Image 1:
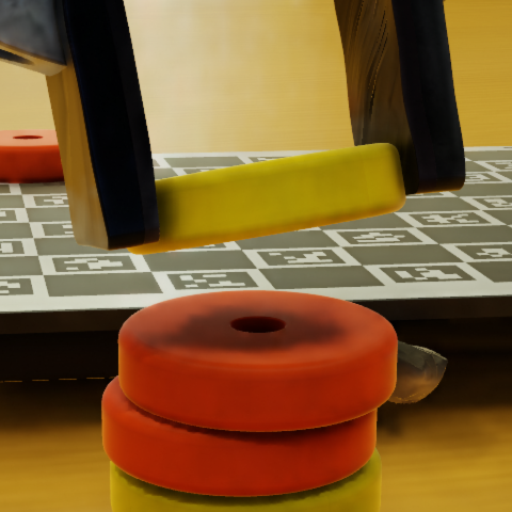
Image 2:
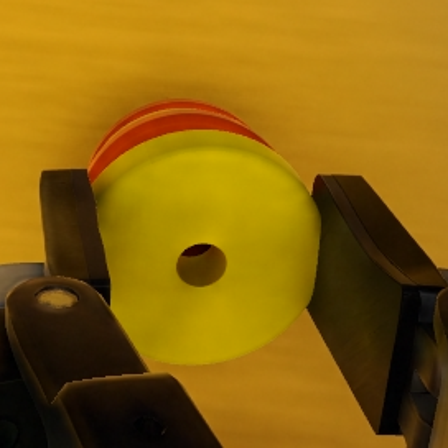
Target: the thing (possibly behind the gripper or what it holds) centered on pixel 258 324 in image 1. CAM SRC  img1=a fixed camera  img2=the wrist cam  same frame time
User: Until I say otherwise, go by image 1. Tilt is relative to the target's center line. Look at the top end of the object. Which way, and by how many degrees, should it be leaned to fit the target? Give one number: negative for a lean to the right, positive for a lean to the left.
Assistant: -10°
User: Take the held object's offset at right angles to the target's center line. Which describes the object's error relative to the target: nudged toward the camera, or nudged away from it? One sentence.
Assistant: It's nudged toward the camera.
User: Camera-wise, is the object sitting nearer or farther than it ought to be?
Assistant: nearer
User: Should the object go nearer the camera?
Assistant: No
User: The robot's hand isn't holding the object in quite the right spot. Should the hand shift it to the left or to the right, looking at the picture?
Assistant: It should shift it to the left.
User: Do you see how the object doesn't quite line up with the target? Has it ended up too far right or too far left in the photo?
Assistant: It's ended up too far right.
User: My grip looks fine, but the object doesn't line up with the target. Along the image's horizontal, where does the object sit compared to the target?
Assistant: To the right of it.
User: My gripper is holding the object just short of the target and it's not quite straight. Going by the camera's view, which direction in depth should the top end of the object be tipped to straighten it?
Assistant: Toward the camera
